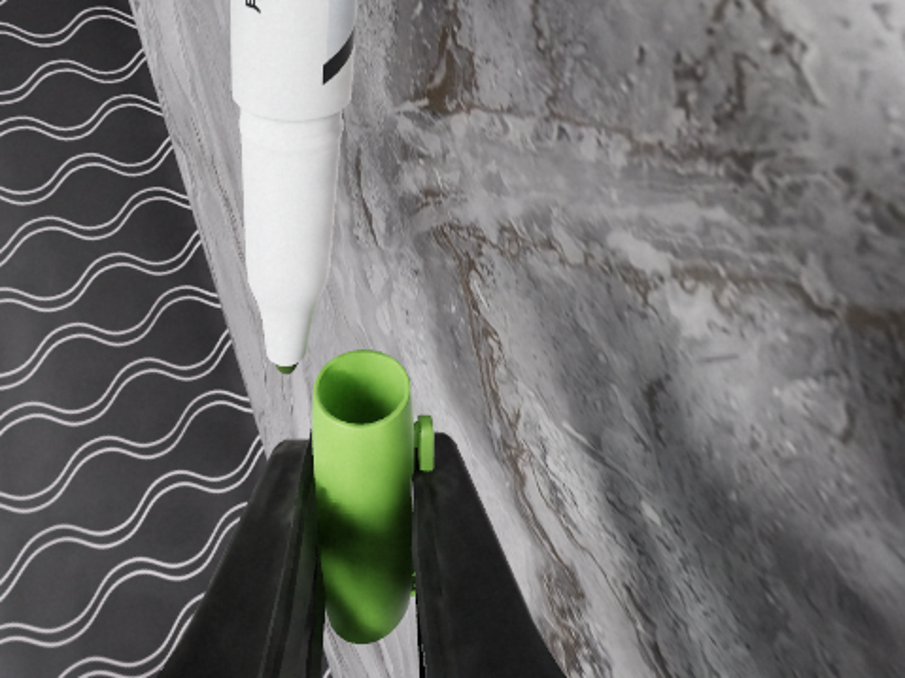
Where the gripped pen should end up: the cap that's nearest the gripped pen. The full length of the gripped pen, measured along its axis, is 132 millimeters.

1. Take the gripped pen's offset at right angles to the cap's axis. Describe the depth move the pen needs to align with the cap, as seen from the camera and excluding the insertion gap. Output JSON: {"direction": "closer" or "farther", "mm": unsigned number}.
{"direction": "farther", "mm": 1.6}
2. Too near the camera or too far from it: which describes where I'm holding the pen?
Too near the camera.
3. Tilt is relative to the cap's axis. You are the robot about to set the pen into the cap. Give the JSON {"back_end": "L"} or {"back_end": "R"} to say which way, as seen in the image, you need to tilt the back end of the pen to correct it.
{"back_end": "L"}
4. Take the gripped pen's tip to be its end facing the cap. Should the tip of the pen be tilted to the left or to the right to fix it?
The tip should be tilted to the right.
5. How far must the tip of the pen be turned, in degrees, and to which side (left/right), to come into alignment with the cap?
5 degrees, right
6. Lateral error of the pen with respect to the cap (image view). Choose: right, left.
Left
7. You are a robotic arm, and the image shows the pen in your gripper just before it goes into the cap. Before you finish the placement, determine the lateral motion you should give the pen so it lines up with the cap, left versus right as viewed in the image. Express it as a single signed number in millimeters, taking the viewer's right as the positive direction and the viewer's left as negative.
+8.0 mm
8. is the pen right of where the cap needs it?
no
